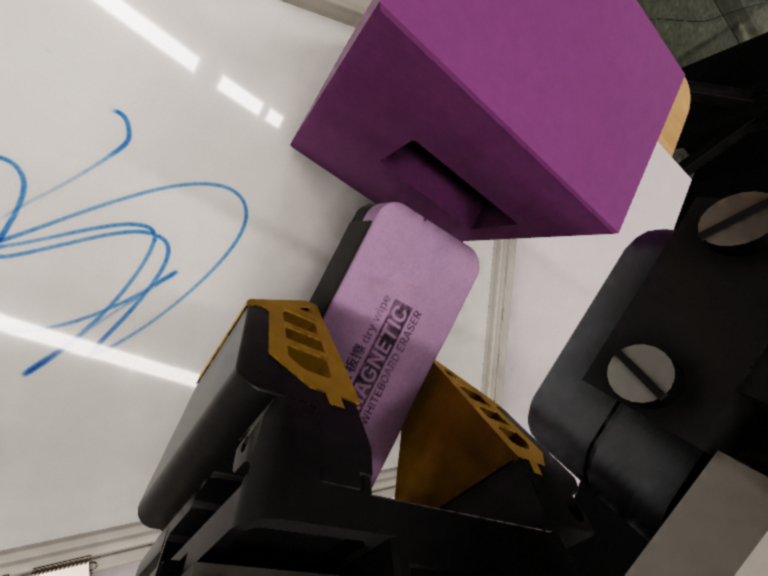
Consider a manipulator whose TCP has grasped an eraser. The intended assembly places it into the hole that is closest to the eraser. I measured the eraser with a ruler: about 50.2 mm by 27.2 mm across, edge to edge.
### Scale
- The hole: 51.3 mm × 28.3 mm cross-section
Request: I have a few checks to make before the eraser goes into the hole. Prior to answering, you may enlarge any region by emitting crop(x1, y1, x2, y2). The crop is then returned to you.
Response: crop(310, 50, 660, 400)
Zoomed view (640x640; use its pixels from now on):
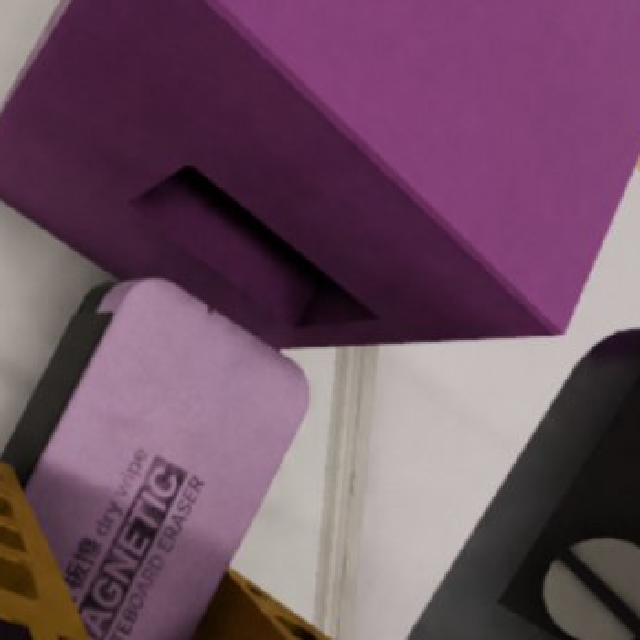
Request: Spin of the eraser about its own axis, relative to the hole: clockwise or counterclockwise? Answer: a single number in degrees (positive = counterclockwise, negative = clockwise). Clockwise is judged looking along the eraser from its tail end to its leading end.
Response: -1
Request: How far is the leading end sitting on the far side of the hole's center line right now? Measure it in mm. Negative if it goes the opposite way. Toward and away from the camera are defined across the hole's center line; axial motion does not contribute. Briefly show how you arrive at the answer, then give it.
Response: Leading end at (209, 319), hole at (250, 259)
Gap along the axis ≈ 11.9 mm
Pushed straight in, it lands at (232, 273)
Its miss has a component of 19.8 px away from the camera
Scale that way ≈ 1.94 px/mm
Offset = 19.8 / 1.94 = 10.2 mm
Answer: 10.2
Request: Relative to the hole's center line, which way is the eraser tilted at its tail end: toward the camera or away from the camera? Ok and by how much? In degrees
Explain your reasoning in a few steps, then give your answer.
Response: If it were straight, the eraser would be seen about 72° from end-on
It's seen about 76° from end-on
Its tail end leans 76 - 72 = 4° away from the camera, so its leading end points toward the camera
Answer: Away, 4 deg
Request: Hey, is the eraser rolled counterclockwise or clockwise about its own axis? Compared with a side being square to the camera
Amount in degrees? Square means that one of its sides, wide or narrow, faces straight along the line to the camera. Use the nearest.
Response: Clockwise, 26 deg
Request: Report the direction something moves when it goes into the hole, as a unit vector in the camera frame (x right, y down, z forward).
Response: [0.44, -0.89, 0.11]
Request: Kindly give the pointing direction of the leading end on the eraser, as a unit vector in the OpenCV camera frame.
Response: [0.45, -0.89, 0.03]
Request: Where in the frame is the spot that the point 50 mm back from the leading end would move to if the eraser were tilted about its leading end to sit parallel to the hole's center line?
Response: (108, 525)
